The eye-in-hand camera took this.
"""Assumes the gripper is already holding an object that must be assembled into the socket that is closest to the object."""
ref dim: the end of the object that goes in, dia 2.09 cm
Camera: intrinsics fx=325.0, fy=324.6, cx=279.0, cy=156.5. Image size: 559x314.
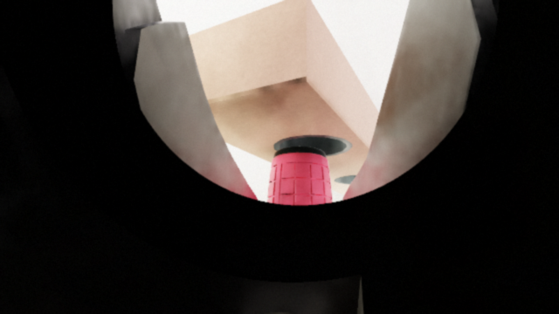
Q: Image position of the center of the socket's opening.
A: [312, 147]
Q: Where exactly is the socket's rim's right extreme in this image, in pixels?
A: [346, 147]
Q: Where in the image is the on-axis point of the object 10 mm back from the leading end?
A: [299, 179]
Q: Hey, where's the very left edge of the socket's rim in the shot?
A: [278, 147]
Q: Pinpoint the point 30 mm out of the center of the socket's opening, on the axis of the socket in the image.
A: [312, 239]
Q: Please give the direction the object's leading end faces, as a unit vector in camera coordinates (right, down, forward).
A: [0.02, -0.96, 0.28]
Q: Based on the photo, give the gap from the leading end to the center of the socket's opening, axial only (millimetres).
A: 0.2
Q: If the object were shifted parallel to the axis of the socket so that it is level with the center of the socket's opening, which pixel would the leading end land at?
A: [299, 149]
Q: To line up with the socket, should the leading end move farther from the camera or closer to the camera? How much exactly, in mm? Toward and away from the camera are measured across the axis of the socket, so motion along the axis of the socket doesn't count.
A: 3.0 mm closer
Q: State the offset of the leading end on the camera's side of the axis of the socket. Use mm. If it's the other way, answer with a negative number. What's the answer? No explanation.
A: -3.0
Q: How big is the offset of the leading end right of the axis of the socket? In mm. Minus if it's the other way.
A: -4.2
